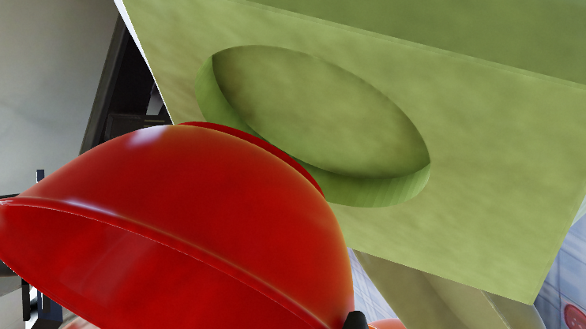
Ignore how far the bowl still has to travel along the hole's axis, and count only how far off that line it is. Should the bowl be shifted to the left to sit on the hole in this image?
No
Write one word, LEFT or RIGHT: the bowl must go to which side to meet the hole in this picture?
RIGHT
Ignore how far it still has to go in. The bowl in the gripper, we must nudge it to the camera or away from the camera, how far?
To the camera, 6.7 mm.
